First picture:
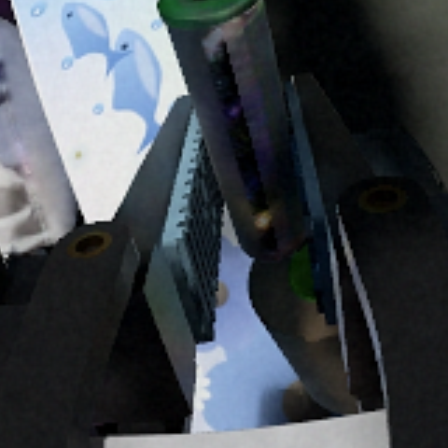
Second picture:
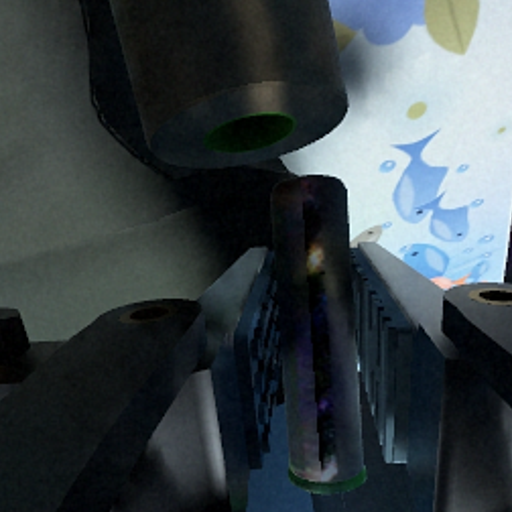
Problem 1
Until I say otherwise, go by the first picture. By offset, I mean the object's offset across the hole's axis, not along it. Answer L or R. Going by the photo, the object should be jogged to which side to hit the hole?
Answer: R

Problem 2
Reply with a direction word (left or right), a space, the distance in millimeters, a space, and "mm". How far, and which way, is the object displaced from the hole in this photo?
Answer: left 9 mm

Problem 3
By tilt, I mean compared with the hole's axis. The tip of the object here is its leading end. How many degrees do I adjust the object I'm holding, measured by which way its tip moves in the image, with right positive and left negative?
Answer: 8.5°

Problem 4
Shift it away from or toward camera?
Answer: Toward

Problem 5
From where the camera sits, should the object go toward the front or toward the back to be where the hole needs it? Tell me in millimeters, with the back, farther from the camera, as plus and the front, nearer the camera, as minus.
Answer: -7 mm

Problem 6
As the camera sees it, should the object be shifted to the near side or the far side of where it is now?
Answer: the near side

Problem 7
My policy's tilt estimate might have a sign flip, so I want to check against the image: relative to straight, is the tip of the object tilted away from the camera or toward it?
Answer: The tip is tilted away from the camera.
